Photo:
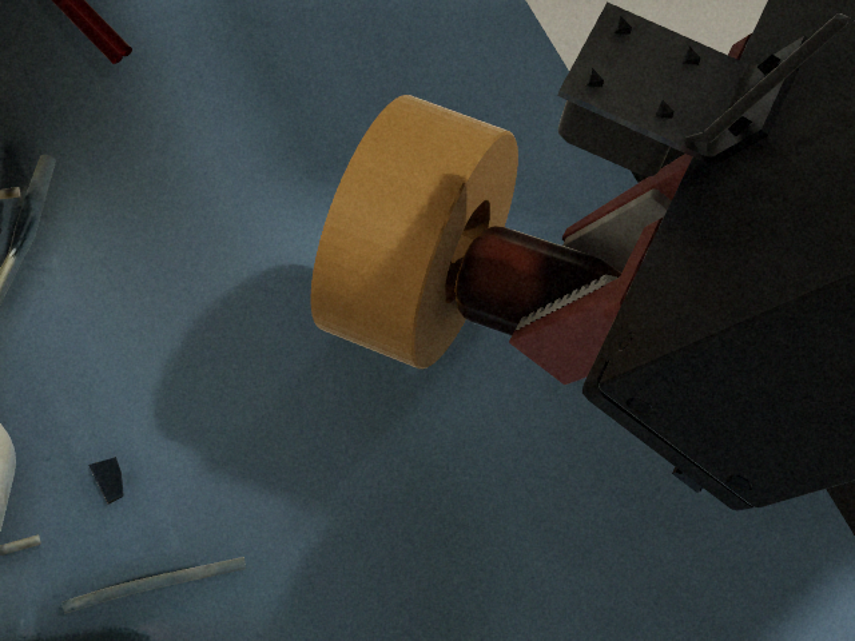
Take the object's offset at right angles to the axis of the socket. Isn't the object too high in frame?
No
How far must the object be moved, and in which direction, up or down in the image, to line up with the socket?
3.9 mm up
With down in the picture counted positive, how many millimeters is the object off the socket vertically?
3.9 mm
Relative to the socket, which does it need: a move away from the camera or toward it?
toward
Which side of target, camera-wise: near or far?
Far.
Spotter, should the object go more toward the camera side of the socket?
Yes
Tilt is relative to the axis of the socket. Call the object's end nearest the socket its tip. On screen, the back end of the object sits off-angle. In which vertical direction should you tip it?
Down
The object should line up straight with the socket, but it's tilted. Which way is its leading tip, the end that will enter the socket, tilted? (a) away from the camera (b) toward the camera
a
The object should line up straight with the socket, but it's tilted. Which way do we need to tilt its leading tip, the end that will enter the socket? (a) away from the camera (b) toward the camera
b
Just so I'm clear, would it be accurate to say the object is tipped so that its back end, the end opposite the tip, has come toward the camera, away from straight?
Yes
